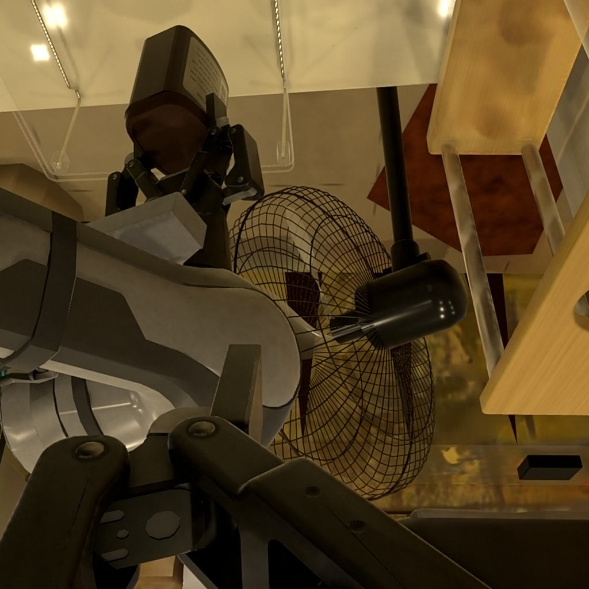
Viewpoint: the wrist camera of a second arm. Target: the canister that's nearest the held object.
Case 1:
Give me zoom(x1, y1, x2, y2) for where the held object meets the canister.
zoom(80, 30, 290, 240)
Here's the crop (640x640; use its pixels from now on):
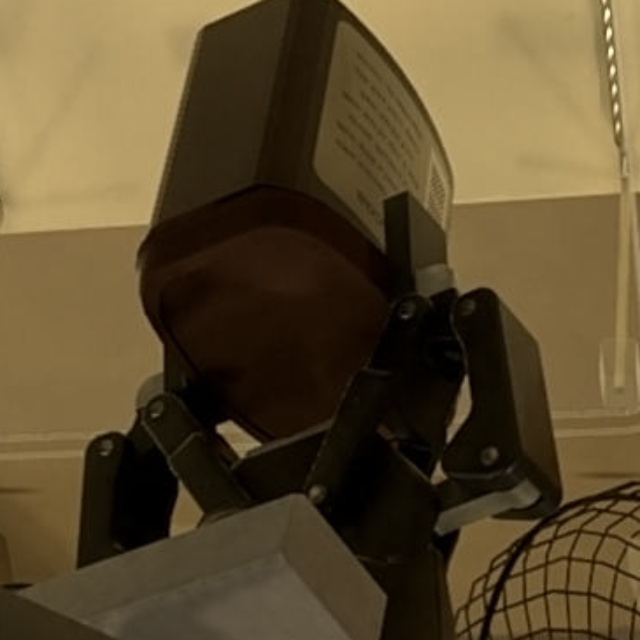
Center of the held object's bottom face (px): [306, 326]
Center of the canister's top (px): [293, 319]
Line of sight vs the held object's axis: 46°
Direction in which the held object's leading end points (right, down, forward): [-0.05, -0.86, 0.50]
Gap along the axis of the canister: 23.8 mm
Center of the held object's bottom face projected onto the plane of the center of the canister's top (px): [315, 272]

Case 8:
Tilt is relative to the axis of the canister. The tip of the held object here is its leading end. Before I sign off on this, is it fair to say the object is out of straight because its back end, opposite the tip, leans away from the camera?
Yes

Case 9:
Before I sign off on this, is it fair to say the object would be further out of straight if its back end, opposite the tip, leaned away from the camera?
Yes

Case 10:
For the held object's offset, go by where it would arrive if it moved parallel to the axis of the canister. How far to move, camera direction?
19.9 mm away from the camera.

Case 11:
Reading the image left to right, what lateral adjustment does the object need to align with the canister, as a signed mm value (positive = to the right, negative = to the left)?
-3.9 mm

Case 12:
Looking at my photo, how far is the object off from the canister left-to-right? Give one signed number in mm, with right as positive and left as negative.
+3.9 mm
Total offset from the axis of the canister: 20.3 mm
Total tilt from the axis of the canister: 6°
